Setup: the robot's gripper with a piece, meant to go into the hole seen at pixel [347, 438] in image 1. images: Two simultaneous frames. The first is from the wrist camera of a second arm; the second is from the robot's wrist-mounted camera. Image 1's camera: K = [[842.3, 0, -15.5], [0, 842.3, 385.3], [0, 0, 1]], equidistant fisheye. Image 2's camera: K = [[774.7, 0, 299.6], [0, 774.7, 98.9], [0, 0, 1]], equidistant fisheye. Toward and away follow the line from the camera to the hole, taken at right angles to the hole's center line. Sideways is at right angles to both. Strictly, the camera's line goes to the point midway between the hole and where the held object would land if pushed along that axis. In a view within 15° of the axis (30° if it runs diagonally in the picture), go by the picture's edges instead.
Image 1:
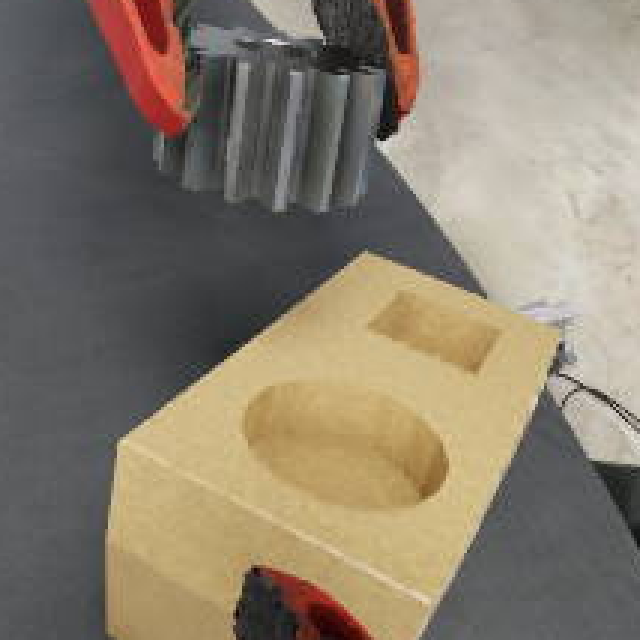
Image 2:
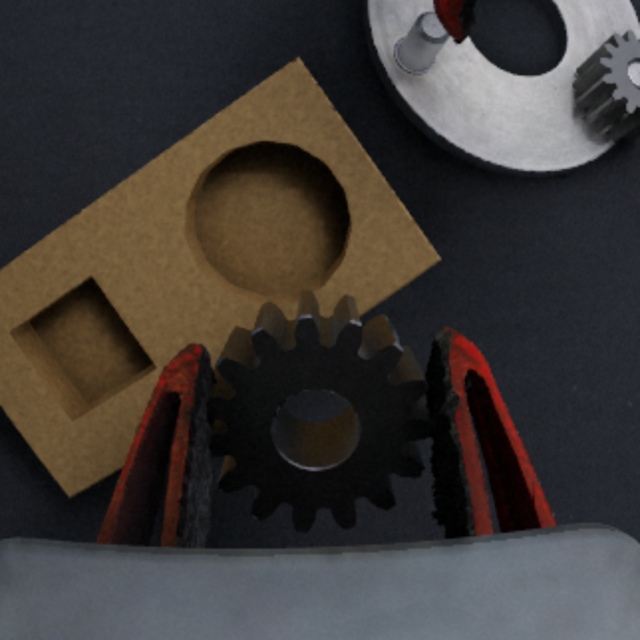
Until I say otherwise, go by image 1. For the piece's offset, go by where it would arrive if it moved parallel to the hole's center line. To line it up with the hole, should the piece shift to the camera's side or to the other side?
the camera's side
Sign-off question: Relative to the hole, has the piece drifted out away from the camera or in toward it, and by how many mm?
Out away from the camera, 17.0 mm
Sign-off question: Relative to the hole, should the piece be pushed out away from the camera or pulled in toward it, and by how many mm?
In toward the camera, 17.0 mm
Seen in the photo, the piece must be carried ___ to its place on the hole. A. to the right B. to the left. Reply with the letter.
A
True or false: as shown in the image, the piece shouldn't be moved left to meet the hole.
True
